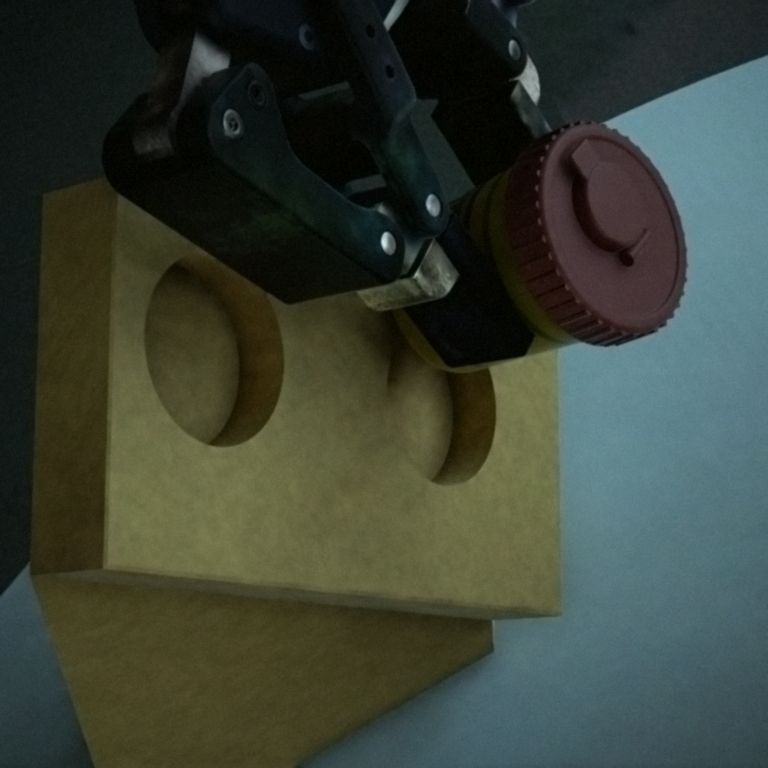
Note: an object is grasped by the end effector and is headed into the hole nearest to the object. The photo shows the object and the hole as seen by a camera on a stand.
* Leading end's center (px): [443, 296]
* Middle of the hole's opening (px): [443, 399]
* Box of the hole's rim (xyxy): [387, 313, 496, 485]
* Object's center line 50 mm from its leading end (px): [601, 232]
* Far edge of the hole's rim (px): [494, 389]
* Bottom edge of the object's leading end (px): [464, 374]
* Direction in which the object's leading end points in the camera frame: [-0.67, 0.25, 0.70]
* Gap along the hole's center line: 5 mm
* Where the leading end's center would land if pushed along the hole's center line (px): [428, 299]
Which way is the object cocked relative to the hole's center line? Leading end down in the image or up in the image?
Down
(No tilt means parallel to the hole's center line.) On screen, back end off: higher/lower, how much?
Higher, 8°
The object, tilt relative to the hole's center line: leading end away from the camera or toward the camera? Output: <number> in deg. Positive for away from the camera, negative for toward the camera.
5
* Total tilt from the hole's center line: 10°
